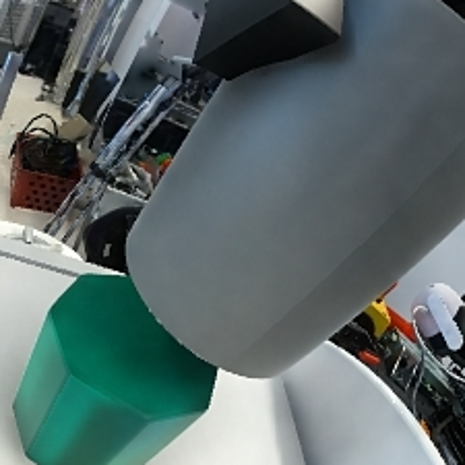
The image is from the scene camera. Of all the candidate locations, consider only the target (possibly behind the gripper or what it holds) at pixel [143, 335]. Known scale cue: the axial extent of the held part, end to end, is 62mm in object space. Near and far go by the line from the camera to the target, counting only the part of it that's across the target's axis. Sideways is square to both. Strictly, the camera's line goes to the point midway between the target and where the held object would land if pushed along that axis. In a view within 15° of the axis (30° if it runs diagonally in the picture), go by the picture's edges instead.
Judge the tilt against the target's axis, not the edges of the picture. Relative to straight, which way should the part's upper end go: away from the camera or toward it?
Its upper end should go away from the camera.
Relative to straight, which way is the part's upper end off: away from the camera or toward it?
Its upper end is off toward the camera.
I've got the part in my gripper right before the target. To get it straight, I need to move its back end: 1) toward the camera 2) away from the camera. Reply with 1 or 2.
2
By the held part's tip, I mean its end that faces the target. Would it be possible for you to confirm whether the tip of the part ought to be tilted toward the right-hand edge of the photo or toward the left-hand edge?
It ought to be tilted toward the right-hand edge.
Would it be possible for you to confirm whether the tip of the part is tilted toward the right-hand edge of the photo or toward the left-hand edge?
It is tilted toward the left-hand edge.
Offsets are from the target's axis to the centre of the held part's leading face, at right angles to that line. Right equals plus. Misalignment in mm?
6.9 mm
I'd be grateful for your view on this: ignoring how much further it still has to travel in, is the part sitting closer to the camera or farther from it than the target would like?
farther
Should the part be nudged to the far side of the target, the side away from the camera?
No
